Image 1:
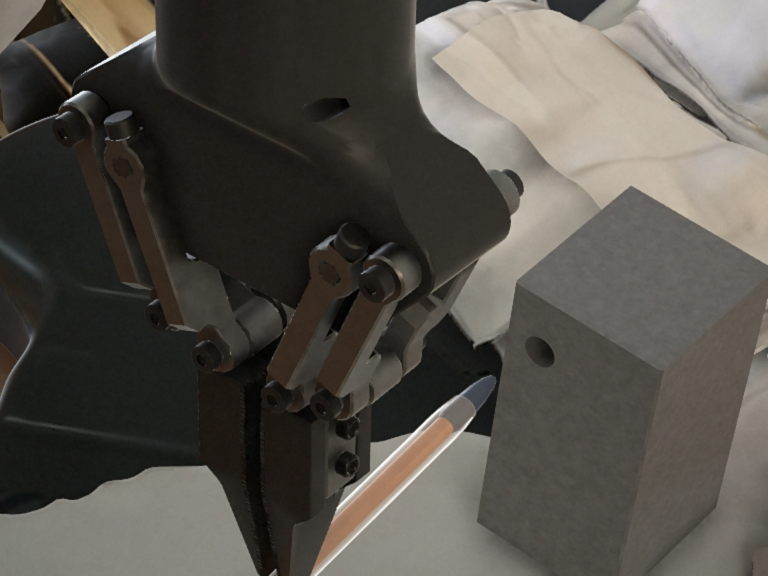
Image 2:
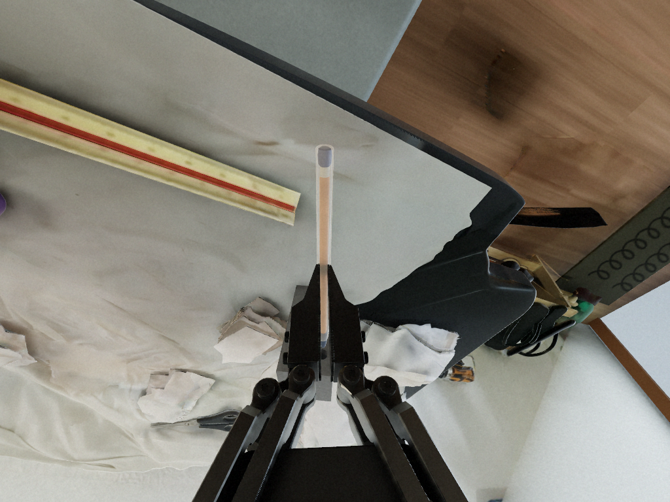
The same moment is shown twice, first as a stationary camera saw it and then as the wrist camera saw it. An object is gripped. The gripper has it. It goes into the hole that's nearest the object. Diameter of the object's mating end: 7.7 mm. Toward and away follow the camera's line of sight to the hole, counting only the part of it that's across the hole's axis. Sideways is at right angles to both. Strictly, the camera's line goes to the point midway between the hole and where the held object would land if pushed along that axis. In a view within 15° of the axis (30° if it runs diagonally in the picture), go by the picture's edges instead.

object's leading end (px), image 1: [494, 377]
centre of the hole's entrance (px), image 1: [539, 351]
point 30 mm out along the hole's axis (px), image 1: [461, 419]
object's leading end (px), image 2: [323, 347]
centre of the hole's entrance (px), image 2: [322, 354]
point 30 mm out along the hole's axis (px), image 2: [322, 333]
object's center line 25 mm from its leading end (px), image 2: [323, 324]
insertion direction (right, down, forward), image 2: [-0.04, 0.74, 0.67]
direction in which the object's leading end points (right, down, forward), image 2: [-0.03, 0.80, 0.60]
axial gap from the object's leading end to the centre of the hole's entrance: 17.2 mm
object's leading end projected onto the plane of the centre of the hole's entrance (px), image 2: [322, 358]
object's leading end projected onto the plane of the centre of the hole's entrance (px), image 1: [538, 339]
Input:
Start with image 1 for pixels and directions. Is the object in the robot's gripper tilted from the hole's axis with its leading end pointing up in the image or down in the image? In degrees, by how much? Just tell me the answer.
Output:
3 degrees up
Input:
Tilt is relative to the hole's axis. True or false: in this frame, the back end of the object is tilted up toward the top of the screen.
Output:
False
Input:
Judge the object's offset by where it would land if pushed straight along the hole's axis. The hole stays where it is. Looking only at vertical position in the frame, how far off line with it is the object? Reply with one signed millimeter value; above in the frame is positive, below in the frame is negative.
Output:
+2.4 mm
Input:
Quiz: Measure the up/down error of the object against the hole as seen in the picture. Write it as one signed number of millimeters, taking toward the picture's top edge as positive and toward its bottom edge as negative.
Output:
+2.4 mm
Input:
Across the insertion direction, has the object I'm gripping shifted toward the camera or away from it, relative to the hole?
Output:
It has shifted toward the camera.
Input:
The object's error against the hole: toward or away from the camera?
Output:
Toward
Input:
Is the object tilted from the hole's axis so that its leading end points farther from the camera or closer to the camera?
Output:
closer
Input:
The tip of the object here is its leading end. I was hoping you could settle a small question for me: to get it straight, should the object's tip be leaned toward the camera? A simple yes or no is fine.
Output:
No
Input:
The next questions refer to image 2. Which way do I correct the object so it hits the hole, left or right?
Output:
left
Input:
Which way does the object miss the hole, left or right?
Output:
right
